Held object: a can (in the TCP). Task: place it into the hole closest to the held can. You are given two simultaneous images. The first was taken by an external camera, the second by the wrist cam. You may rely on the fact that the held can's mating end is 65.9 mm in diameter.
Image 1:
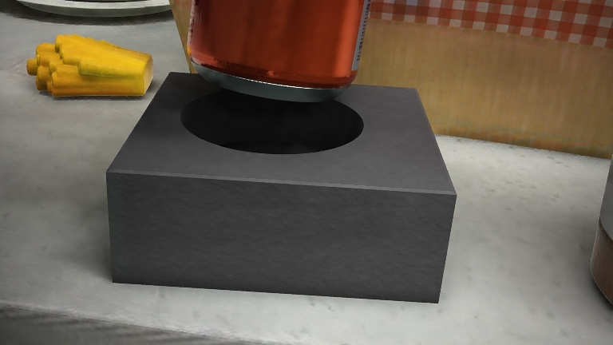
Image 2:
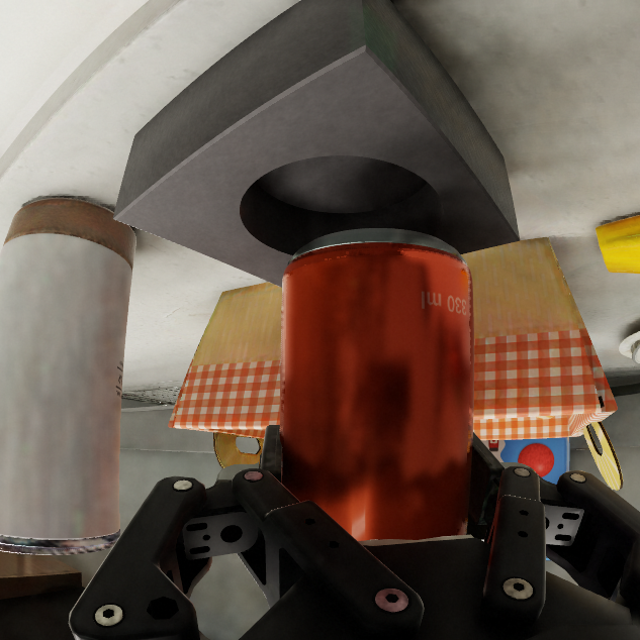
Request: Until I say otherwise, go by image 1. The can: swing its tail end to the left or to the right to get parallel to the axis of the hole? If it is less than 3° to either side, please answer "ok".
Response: Left
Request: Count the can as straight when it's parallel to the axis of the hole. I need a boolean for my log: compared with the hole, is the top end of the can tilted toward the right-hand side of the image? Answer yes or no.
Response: yes
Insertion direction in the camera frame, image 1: [-0.06, 0.90, 0.42]
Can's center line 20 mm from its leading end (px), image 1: (276, 34)
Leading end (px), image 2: (377, 252)
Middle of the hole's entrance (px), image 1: (272, 117)
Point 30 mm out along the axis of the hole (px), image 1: (276, 38)
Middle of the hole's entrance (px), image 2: (341, 218)
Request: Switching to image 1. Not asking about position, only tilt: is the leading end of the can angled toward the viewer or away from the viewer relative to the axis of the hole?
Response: Toward
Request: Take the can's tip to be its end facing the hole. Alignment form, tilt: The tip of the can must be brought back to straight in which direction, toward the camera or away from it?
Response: The tip must be brought back 8° away from the camera.
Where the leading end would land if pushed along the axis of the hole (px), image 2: (376, 236)
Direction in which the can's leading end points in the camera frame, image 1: [-0.17, 0.94, 0.29]
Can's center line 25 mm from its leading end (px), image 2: (377, 321)
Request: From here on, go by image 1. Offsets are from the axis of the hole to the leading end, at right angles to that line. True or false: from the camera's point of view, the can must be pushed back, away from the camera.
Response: False
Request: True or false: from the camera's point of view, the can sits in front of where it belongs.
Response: False
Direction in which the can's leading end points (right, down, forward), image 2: [0.01, -1.00, 0.00]
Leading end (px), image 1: (268, 85)
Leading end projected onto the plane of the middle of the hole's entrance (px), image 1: (268, 101)
